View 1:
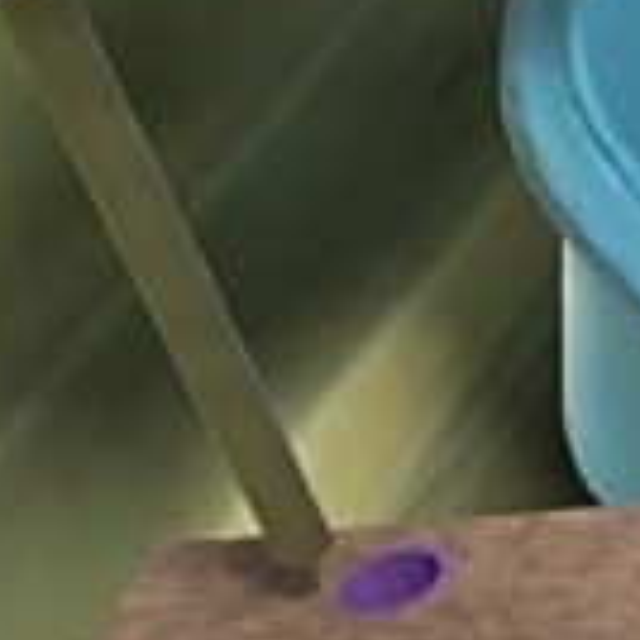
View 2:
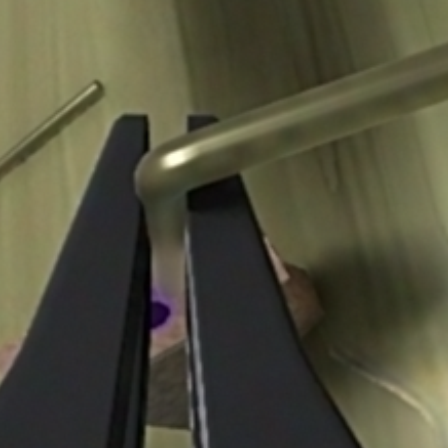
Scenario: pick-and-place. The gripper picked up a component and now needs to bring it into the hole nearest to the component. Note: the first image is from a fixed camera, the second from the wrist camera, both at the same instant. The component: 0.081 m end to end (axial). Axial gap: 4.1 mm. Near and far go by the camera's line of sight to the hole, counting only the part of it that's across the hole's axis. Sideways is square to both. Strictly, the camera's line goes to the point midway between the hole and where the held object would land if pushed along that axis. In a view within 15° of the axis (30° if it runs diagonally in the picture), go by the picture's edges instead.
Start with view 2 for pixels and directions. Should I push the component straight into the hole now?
No. Tilt the component's tail end 2.4 degrees toward the bottom of the picture, pivoting on its leading end. Move the component 3.6 mm left and 3.5 mm toward the bottom of the picture. Then push it straight in.
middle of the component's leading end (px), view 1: (305, 549)
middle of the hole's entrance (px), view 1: (391, 580)
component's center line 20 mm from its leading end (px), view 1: (183, 305)
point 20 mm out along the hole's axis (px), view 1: (290, 336)
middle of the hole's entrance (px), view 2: (149, 308)
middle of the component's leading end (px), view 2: (170, 285)
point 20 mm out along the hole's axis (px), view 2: (143, 299)
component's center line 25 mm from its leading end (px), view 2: (169, 260)
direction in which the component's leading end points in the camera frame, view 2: [0.02, 0.28, 0.96]
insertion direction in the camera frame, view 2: [0.03, 0.23, 0.97]
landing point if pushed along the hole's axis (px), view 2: (170, 287)
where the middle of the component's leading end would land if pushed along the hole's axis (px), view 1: (325, 594)
